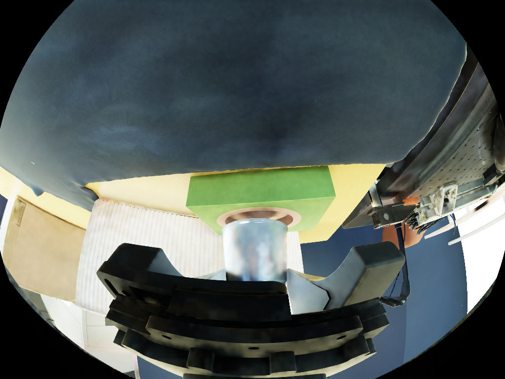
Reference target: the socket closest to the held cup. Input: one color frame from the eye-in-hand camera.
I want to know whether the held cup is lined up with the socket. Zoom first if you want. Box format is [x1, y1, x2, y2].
[180, 130, 330, 280]
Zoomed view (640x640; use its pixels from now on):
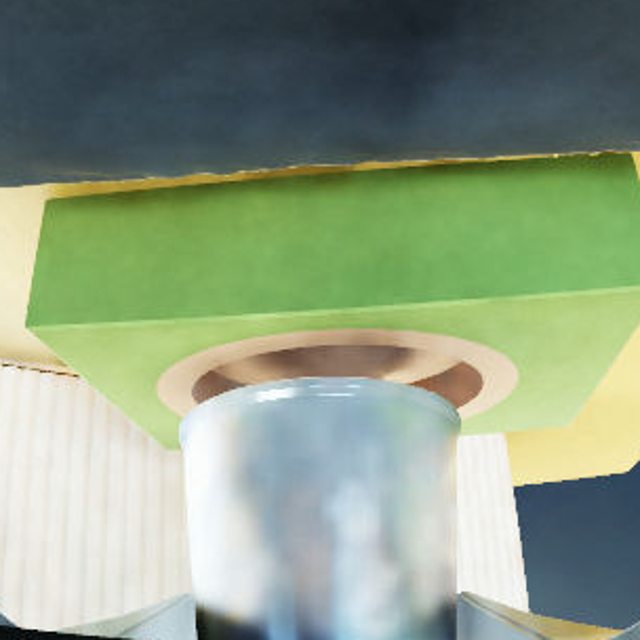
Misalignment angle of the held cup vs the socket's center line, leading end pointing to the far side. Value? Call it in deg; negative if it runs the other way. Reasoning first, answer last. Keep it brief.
If it were straight, the held cup would be seen about 75° from end-on
It's seen about 69° from end-on
Its back end leans 75 - 69 = 6° to the near side, so its leading end points to the far side
Answer: 6
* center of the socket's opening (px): (337, 396)
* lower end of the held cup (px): (320, 432)
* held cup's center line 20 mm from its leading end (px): (322, 513)
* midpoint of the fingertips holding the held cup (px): (320, 610)
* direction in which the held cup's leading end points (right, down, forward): [-0.03, -0.82, 0.57]
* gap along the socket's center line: 10.2 mm
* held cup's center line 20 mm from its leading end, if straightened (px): (321, 515)
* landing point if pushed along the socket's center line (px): (319, 392)
